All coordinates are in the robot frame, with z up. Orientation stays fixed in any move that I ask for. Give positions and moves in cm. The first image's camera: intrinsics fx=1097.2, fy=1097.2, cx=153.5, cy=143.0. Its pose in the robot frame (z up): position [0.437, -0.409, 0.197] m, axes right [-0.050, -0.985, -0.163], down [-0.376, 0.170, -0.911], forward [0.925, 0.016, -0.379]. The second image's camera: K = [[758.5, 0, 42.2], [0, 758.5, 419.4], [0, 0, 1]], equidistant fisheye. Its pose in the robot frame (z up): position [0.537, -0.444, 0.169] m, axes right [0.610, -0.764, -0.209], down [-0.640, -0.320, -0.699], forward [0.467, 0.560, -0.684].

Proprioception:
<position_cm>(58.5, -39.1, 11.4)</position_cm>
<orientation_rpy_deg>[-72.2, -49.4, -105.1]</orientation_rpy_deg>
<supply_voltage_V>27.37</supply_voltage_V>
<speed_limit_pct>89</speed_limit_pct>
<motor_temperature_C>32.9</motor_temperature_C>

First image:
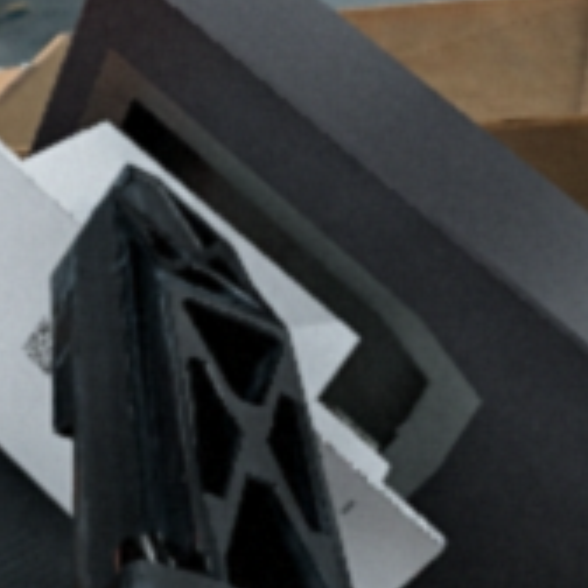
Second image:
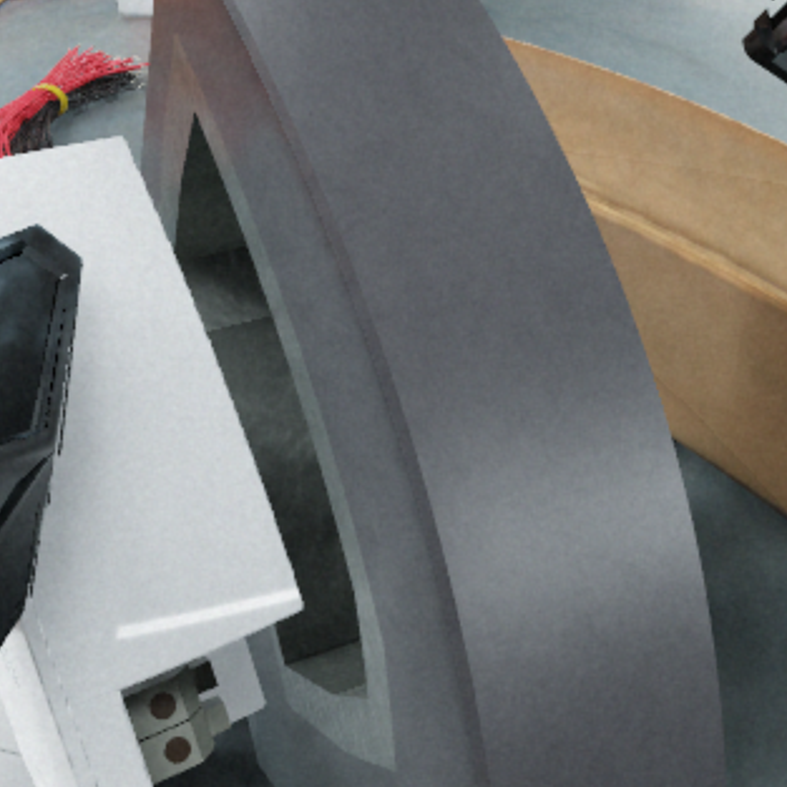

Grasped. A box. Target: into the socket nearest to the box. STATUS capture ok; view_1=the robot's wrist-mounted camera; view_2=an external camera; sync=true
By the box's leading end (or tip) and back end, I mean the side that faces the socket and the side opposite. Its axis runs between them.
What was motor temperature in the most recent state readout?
32.9 C
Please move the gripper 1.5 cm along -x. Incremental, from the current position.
(-1.5, 0.0, 0.0)
